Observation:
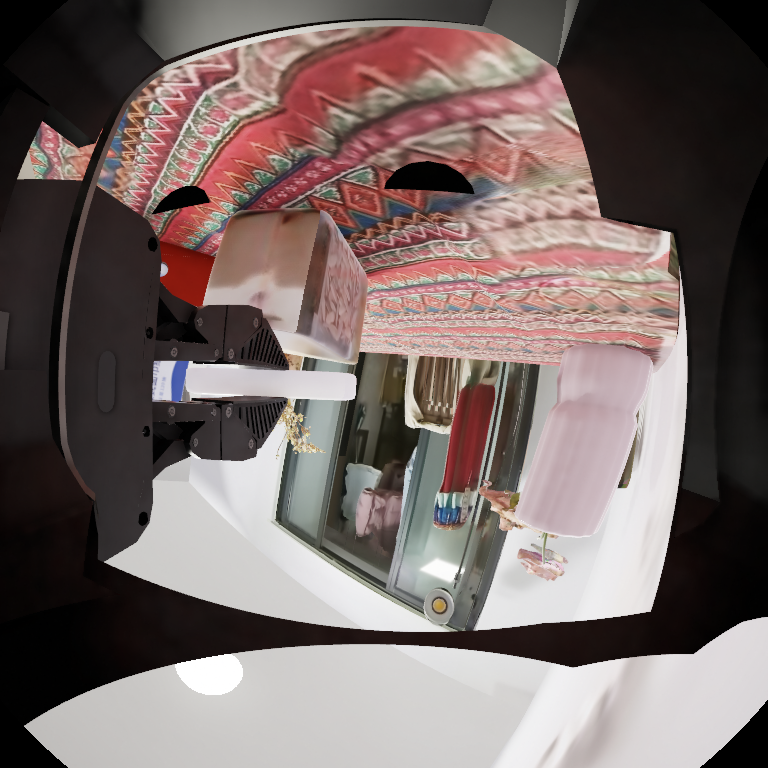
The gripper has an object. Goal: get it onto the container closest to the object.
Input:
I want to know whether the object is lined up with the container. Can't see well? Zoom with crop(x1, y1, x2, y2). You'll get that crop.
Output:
crop(110, 180, 480, 550)
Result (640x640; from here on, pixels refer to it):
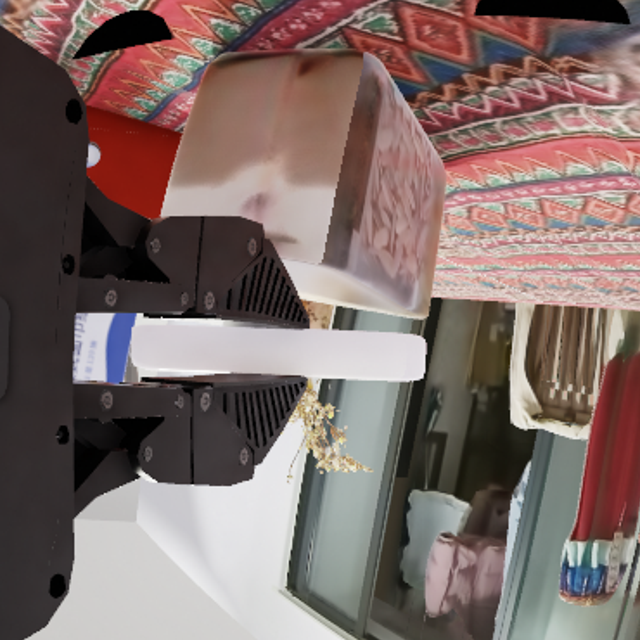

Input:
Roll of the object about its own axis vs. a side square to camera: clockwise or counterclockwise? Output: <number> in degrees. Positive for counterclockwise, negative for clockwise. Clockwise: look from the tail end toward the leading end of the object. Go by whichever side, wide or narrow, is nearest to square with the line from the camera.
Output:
+12

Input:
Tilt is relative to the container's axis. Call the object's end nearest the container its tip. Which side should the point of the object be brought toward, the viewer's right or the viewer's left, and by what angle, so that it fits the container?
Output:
The viewer's right, 10°

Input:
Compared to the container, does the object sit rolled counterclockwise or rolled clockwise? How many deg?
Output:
17° clockwise

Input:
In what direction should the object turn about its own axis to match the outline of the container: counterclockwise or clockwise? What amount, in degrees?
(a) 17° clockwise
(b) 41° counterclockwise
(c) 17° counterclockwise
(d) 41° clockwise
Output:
c

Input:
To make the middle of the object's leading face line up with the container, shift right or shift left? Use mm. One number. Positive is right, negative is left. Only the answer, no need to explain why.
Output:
+3.0

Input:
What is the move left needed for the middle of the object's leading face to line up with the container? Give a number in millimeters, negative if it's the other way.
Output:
-3.0

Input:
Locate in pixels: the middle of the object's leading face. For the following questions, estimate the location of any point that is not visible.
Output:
(288, 335)

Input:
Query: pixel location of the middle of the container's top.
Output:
(305, 285)

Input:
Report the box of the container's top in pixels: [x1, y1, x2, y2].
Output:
[145, 238, 431, 321]

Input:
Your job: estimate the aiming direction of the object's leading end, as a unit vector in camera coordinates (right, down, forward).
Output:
[0.03, -1.00, 0.03]

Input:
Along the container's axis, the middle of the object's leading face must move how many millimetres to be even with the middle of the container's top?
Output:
29.2 mm

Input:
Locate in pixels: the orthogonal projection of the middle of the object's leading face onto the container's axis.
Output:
(294, 338)

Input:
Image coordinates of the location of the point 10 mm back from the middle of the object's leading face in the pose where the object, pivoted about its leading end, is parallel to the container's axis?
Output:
(284, 355)

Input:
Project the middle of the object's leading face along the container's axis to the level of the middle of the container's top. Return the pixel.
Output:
(301, 278)
